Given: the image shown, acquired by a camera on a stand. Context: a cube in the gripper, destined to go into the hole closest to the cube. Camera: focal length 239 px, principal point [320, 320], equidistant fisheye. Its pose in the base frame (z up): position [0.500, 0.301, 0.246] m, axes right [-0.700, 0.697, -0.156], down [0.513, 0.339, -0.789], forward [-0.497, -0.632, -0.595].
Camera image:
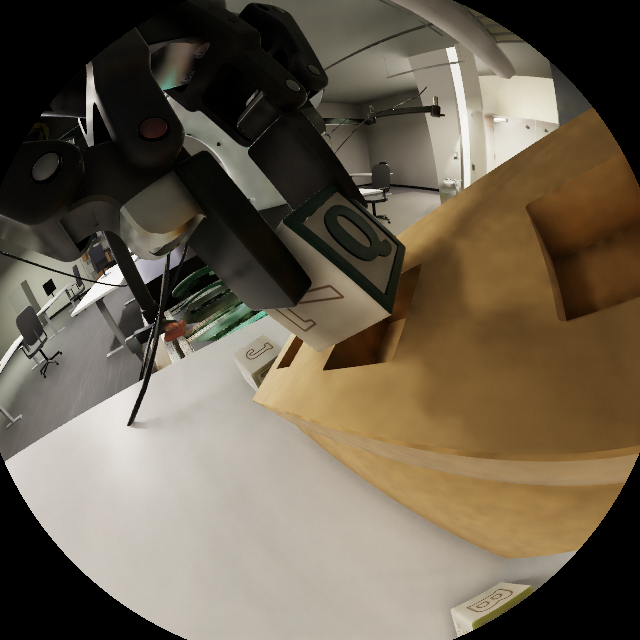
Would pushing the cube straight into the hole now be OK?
No. Turn the cube 11° clockwise, as seen from its tail end. Move the cube 0.34 cm down in the image. Then push it straight in.
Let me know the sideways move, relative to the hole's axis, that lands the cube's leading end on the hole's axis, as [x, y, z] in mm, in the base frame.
[2.6, -0.8, -2.0]
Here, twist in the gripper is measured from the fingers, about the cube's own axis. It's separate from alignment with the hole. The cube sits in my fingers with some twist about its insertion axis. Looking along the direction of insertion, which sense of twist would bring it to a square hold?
Clockwise
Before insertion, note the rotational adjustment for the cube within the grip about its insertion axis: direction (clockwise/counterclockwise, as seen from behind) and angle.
Clockwise, 11°
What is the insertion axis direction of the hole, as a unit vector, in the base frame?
[-0.37, 0.59, -0.72]
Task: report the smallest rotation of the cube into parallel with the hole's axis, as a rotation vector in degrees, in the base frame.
[0, 1, 1]
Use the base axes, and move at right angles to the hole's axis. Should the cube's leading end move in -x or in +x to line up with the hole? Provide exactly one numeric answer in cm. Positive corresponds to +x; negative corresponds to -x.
0.26
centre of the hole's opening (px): [370, 319]
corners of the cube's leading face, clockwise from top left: [348, 291], [407, 247], [394, 315], [319, 354]
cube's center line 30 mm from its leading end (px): [284, 233]
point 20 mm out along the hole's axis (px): [319, 278]
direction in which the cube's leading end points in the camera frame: [0.77, 0.60, 0.23]
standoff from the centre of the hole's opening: 0.54 cm
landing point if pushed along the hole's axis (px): [377, 311]
